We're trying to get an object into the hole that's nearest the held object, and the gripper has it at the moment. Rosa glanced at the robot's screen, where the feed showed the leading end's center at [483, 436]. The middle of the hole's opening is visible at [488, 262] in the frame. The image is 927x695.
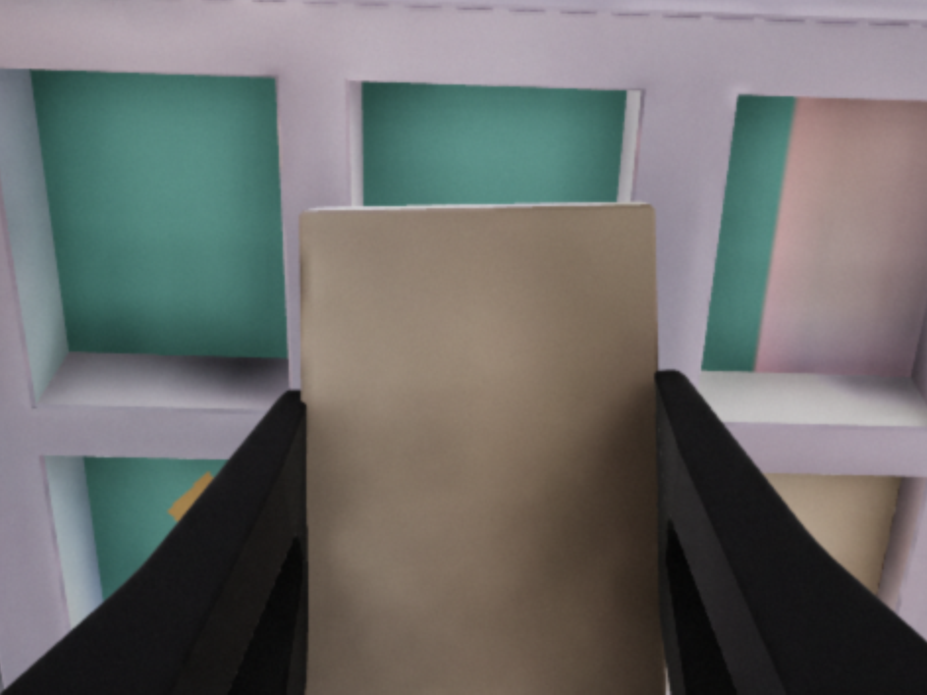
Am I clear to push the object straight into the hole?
Not yet. Swing the object's back end 25° further from the camera, pivoting on its leading end. Roll it 3° clockwise, as seen from its back end. Then push it straight in.
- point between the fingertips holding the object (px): [483, 421]
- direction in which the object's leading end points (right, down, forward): [-0.01, 0.04, 1.00]
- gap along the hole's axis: 40.9 mm
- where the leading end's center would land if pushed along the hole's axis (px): [487, 255]
